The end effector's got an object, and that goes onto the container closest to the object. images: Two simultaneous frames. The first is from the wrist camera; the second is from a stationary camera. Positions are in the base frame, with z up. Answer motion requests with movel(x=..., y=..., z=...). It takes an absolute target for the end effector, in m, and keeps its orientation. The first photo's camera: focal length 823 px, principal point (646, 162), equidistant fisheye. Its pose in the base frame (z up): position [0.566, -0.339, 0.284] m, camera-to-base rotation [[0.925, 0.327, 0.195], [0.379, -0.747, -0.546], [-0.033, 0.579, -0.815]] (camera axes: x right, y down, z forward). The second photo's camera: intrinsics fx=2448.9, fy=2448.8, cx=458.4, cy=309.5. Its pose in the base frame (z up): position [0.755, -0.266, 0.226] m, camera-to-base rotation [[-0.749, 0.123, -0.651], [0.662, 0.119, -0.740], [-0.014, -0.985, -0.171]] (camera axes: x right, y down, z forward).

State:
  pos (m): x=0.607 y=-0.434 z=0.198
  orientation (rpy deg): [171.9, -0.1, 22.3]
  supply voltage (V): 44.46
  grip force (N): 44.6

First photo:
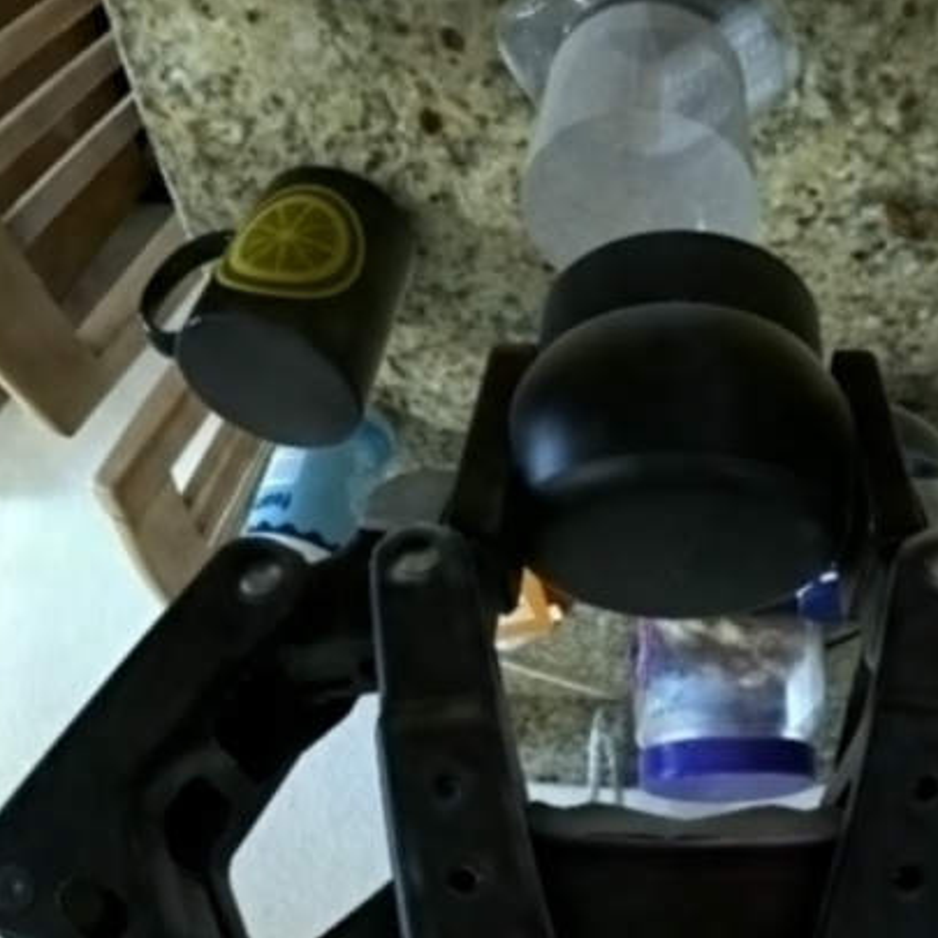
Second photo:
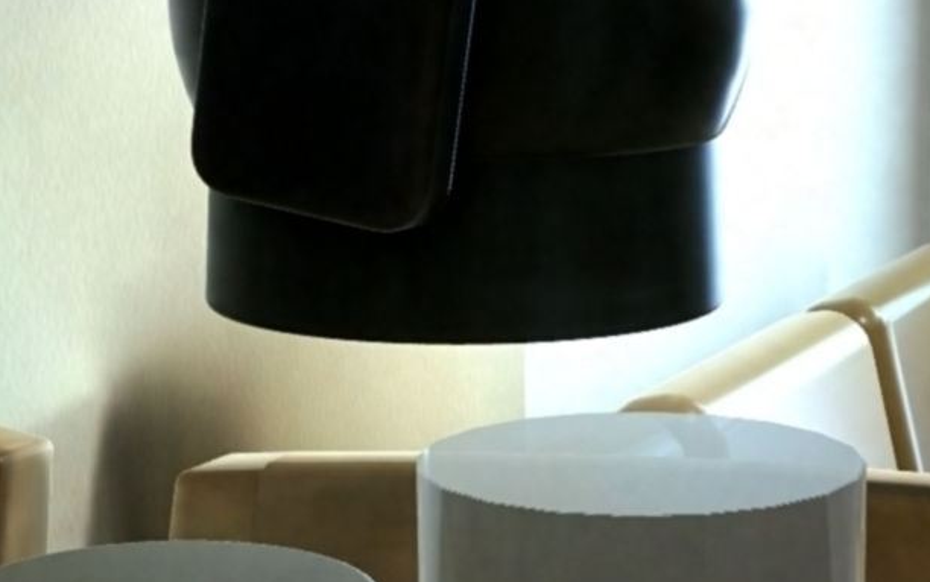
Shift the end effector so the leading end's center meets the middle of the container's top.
movel(x=0.595, y=-0.423, z=0.183)

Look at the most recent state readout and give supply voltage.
44.46 V
